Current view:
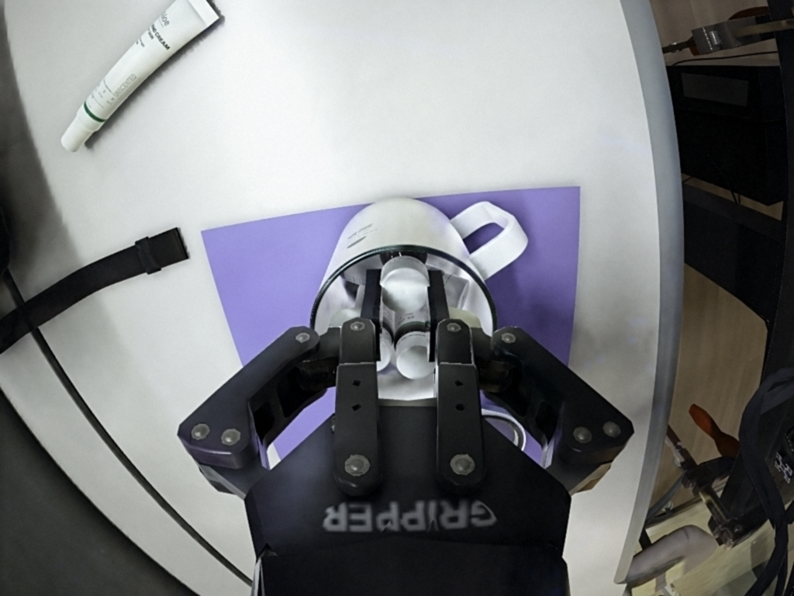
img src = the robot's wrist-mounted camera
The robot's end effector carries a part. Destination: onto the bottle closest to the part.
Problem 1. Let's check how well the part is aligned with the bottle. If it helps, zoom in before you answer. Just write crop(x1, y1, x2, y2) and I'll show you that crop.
crop(340, 210, 440, 310)
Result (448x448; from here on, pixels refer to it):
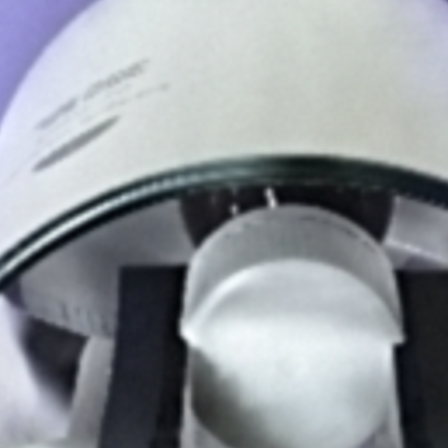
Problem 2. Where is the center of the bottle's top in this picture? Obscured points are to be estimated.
(290, 225)
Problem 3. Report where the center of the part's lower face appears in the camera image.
(289, 307)
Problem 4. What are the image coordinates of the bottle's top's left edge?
(211, 231)
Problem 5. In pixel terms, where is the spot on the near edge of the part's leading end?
(282, 203)
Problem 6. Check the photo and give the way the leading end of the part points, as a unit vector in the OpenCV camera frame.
[0.00, -0.44, 0.90]
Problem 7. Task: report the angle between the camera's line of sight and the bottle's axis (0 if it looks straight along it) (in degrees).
20°
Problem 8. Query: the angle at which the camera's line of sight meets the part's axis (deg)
24°
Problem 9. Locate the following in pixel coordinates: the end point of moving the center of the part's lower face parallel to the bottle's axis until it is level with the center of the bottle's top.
(287, 266)
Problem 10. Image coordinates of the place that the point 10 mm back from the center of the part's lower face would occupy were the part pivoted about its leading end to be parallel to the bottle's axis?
(292, 349)
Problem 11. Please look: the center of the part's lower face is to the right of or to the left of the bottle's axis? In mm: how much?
left, 1 mm
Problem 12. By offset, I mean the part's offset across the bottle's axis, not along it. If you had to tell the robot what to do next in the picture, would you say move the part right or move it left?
I'd say move it right.
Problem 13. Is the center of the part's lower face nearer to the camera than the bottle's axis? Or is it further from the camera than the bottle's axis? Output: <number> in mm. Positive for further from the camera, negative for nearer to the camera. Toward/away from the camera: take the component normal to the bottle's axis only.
5
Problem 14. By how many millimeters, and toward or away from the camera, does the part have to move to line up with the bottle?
5 mm toward the camera.
